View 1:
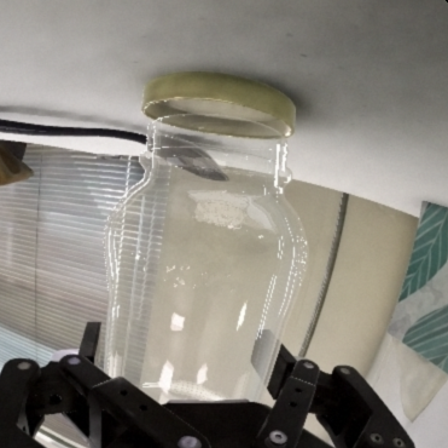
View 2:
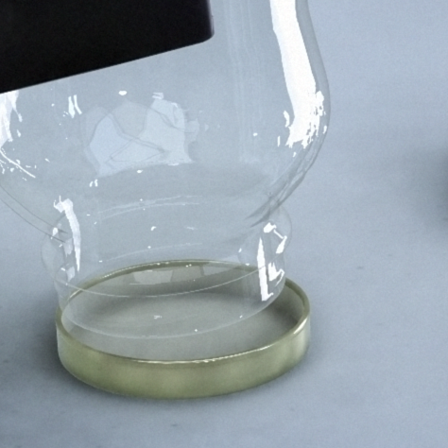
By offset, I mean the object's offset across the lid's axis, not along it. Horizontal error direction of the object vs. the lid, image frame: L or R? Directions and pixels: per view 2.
L
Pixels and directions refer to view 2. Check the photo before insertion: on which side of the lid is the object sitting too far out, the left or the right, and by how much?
The left, 2.4 mm
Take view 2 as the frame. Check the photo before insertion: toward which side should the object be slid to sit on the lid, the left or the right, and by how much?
The right, 2.4 mm
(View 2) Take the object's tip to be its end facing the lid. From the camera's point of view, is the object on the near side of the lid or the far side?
The near side.
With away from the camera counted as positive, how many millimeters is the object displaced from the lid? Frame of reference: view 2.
-2.0 mm
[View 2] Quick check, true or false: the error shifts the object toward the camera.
True
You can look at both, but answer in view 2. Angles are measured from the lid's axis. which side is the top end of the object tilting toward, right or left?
left
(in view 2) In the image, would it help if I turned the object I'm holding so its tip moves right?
No
